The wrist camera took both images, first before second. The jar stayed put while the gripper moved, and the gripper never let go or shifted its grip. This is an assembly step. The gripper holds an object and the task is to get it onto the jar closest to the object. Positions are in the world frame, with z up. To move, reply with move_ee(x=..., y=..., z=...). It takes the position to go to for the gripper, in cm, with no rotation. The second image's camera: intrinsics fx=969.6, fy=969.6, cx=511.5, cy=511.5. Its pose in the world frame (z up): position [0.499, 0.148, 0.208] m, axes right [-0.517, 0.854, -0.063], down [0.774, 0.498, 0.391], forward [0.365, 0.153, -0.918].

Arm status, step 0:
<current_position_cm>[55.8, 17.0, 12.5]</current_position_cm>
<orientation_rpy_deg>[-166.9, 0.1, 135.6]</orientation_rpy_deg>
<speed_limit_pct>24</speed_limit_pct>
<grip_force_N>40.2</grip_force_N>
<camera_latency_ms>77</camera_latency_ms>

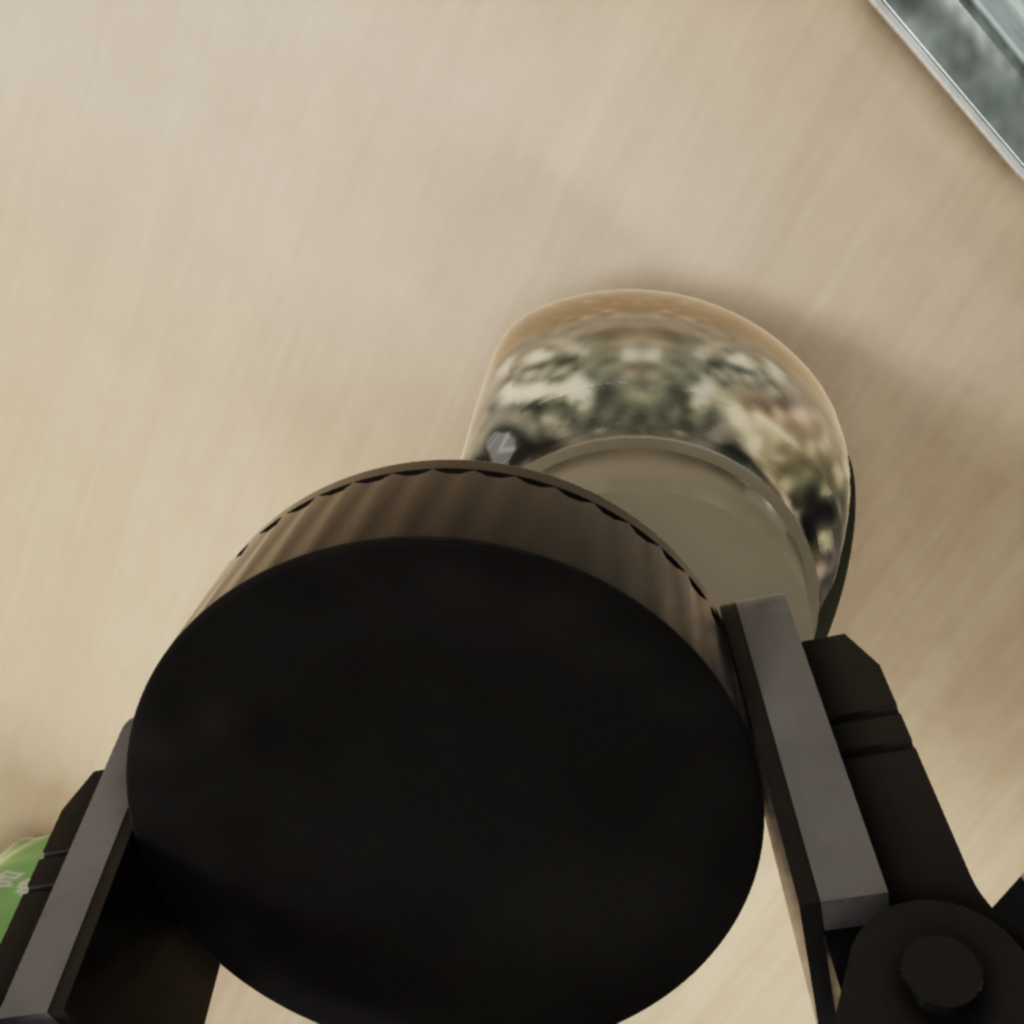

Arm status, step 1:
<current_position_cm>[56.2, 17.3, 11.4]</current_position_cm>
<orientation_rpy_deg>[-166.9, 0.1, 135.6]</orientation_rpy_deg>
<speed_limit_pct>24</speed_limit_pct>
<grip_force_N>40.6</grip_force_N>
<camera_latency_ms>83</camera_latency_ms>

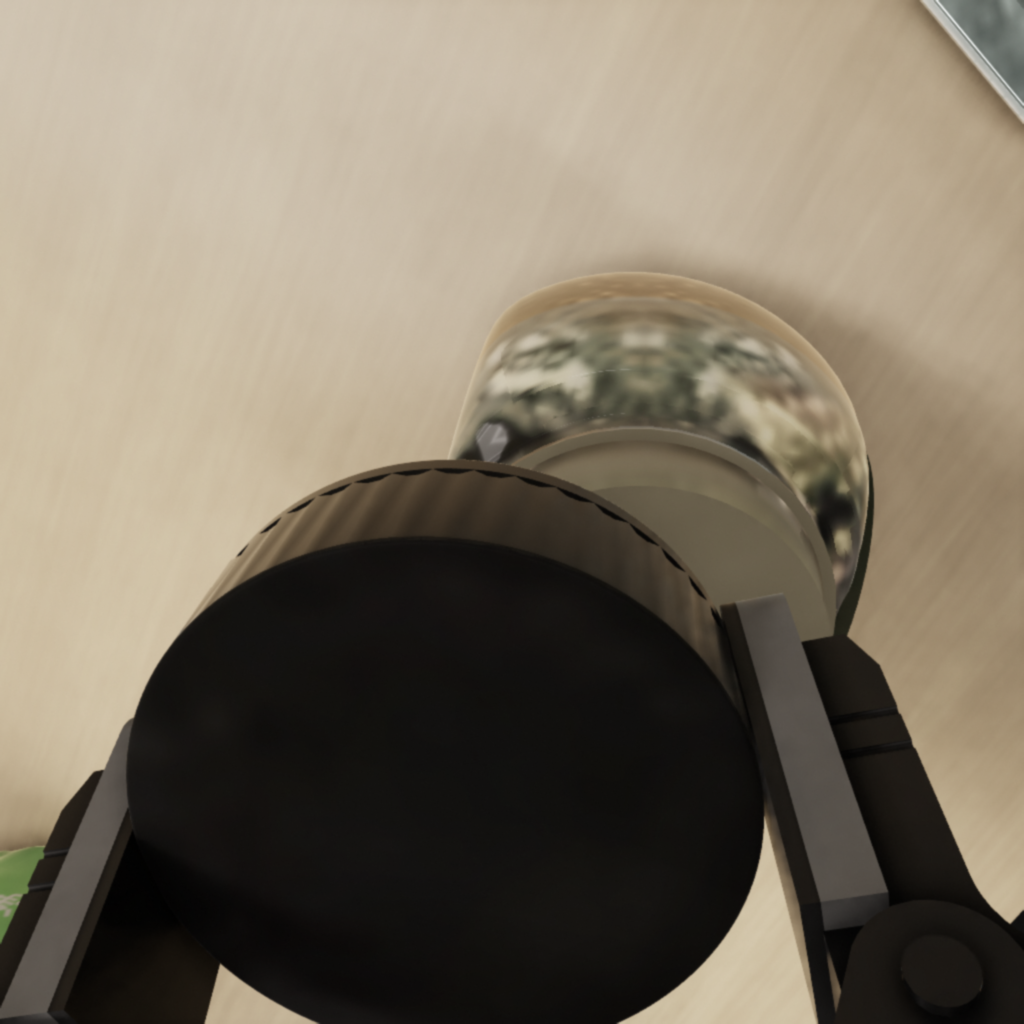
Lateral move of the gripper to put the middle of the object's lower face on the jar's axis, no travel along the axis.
move_ee(x=55.8, y=19.6, z=11.4)

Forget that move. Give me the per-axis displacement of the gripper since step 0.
[0.4, 0.3, -1.1]

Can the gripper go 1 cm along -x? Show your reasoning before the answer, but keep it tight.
Now at [56.2, 17.3, 11.4]
Move by [-1.0, 0.0, 0.0]
x: 56.2 - 1.0 = 55.2
y: 17.3 + 0.0 = 17.3
z: 11.4 + 0.0 = 11.4
Answer: move_ee(x=55.2, y=17.3, z=11.4)
